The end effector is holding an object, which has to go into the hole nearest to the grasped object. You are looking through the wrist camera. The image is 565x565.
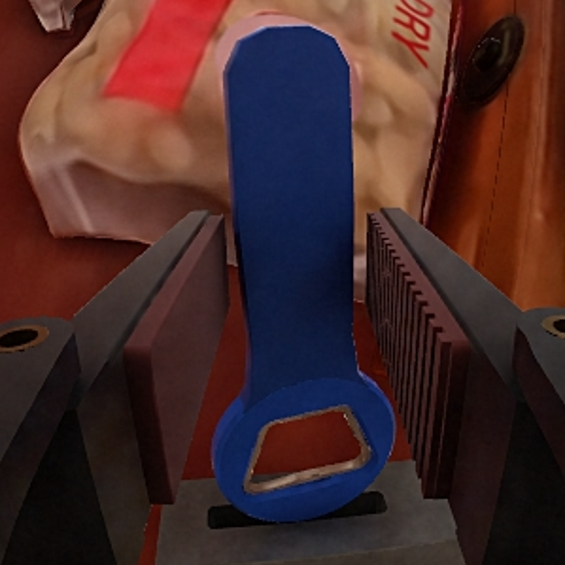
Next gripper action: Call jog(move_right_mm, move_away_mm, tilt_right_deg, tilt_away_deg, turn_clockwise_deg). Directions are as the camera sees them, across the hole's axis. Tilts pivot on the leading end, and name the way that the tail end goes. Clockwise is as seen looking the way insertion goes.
jog(-3.5, 2.0, 1, 6, 11)
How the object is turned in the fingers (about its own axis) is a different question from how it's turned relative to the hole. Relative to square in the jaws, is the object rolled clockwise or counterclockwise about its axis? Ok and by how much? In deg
counterclockwise, 17.0 degrees
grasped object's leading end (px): (309, 512)
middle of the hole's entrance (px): (297, 510)
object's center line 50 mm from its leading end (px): (301, 365)
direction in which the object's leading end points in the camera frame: [0.04, 0.86, 0.50]
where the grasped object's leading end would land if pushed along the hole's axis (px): (309, 514)
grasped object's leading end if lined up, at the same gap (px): (296, 508)
